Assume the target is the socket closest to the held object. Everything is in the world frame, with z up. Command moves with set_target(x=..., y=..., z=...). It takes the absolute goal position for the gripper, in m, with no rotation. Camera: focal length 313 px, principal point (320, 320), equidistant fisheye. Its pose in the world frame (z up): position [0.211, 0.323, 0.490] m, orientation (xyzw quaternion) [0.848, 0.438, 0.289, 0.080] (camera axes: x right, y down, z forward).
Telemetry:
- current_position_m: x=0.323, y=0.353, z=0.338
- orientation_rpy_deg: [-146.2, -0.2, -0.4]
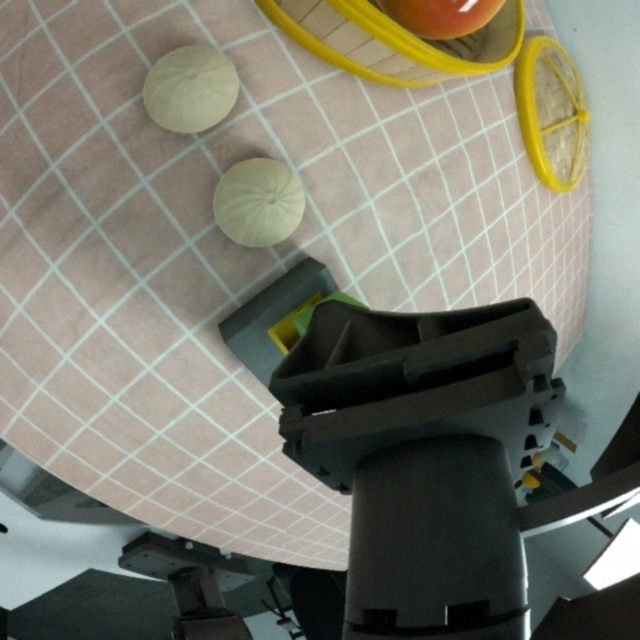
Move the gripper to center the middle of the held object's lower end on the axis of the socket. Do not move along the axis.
set_target(x=0.326, y=0.342, z=0.338)
